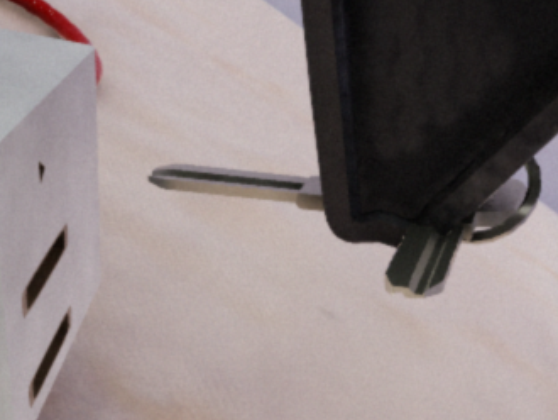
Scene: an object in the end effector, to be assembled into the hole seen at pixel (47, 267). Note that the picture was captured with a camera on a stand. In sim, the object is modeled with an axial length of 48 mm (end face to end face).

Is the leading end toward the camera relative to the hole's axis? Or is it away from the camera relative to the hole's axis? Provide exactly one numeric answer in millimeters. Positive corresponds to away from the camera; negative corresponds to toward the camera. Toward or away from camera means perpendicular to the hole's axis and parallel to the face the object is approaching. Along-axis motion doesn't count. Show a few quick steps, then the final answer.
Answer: Leading end at (152, 175), hole at (47, 267)
Gap along the axis ≈ 10.2 mm
Pushed straight in, it lands at (58, 161)
Its miss has a component of 6.6 px away from the camera
Scale that way ≈ 2.06 px/mm
Offset = 6.6 / 2.06 = 3.2 mm
Final answer: 3.2
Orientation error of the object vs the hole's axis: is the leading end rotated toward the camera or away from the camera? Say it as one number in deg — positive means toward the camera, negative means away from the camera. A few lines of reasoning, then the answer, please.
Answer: If it were straight, the object would be seen about 83° from end-on
It's seen about 70° from end-on
Its tail end leans 83 - 70 = 13° toward the camera, so its leading end points away from the camera
Final answer: -13
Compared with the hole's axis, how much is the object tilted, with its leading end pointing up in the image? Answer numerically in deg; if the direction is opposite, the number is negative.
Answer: -2
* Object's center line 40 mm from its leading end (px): (477, 209)
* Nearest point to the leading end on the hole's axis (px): (143, 277)
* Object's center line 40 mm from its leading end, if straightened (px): (470, 221)
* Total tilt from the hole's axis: 13 degrees
